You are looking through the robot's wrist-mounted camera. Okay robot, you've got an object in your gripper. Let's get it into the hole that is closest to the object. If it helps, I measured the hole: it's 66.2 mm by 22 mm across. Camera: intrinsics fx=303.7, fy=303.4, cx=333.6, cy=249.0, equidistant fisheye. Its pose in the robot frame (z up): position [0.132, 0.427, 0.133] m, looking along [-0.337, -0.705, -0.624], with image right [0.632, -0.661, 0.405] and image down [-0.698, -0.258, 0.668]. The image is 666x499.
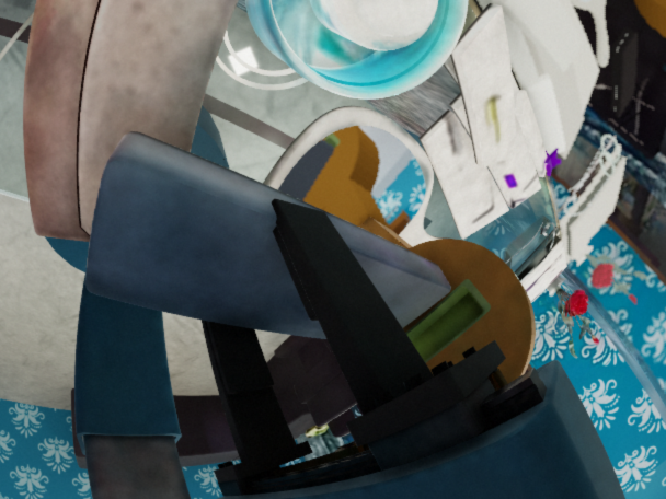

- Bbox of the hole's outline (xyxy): [388, 284, 485, 375]
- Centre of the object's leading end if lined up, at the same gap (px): [429, 331]
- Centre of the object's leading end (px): [409, 307]

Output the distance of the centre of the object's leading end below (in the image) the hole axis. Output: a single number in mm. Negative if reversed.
-13

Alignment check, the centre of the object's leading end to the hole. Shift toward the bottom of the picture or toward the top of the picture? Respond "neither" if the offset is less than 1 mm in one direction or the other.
Down

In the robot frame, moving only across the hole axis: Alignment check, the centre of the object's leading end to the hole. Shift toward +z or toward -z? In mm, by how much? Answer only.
+z, 21 mm

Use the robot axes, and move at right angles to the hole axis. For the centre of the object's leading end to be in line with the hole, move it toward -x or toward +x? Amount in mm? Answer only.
+x, 2 mm
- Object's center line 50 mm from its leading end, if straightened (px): [363, 296]

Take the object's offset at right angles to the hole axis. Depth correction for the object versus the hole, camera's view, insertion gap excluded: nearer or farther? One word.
nearer

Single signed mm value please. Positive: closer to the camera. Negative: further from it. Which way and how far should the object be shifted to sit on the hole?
17

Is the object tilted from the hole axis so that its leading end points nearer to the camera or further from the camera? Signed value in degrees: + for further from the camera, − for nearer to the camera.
-7
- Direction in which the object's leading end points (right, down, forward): [0.74, 0.27, 0.61]

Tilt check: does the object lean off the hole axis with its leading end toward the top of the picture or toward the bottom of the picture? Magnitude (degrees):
Down, 1°

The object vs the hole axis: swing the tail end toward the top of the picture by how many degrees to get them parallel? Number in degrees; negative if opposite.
-1

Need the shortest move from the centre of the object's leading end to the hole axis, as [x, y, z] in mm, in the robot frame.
[1.6, 0.0, 21.3]
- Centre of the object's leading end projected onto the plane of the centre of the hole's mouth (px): [414, 308]

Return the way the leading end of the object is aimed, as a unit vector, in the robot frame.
[0.07, -0.99, 0.10]
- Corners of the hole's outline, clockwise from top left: [388, 349], [463, 284], [485, 311], [404, 375]
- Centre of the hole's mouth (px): [434, 332]

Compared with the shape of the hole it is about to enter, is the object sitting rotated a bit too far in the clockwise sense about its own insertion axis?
Yes
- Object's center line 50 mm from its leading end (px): [354, 293]

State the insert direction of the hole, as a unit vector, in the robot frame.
[-0.01, -1.00, 0.00]
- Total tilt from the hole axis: 7°
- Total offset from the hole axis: 21 mm
